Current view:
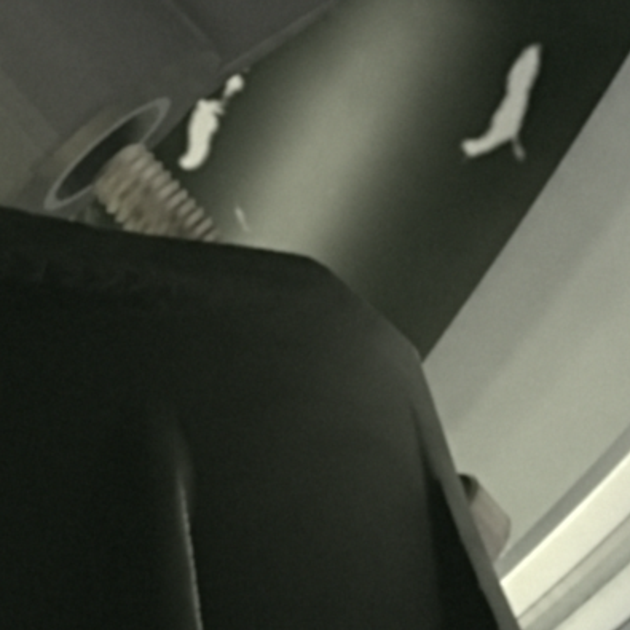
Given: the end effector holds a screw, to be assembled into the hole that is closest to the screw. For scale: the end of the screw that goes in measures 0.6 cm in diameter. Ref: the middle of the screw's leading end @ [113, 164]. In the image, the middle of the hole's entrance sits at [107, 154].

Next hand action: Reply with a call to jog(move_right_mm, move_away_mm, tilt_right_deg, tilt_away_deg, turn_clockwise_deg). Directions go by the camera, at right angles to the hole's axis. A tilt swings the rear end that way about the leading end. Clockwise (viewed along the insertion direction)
jog(0.2, 1.5, -1, -1, 0)
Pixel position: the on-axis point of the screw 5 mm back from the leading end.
[153, 208]
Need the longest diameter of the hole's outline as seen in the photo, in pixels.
138
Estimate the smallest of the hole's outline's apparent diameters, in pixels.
29
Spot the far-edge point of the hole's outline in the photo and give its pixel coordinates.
[116, 164]
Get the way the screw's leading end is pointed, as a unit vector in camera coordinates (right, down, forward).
[-0.67, -0.74, -0.05]
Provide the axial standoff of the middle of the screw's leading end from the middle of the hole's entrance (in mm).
1.2
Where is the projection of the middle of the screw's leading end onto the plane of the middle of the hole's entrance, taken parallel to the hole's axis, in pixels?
[103, 153]
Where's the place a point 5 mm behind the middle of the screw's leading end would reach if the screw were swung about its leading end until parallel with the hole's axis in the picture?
[152, 209]
